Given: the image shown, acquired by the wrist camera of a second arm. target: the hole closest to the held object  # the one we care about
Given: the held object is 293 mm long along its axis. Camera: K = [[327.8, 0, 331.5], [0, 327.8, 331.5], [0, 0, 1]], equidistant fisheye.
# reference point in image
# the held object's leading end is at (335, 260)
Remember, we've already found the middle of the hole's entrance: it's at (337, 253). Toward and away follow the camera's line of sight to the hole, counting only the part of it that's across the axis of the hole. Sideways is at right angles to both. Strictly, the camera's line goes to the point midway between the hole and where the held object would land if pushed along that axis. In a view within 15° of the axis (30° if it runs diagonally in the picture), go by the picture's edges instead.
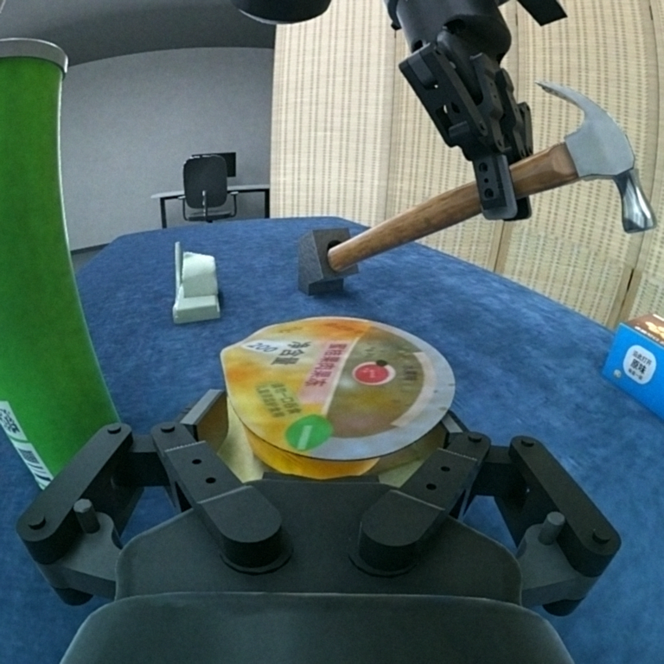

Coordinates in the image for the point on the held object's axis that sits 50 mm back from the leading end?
(362, 247)
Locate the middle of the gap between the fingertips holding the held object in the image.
(507, 207)
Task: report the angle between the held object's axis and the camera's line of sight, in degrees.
35°
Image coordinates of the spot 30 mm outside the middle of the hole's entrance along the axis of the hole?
(353, 246)
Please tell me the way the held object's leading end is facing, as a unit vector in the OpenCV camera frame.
[-0.51, 0.07, 0.86]
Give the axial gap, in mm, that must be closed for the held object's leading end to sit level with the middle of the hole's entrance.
2.9 mm
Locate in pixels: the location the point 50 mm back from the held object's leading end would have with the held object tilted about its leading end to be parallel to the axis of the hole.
(363, 247)
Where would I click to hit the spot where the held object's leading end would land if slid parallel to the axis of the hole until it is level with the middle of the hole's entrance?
(334, 260)
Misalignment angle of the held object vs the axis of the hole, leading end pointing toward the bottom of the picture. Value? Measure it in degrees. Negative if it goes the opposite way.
1
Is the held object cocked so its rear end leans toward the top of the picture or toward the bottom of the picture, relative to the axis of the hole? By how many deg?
Up, 1°
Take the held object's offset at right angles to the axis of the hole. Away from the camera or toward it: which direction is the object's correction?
Away from the camera.
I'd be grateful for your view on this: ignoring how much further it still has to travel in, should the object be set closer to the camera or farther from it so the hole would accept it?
farther
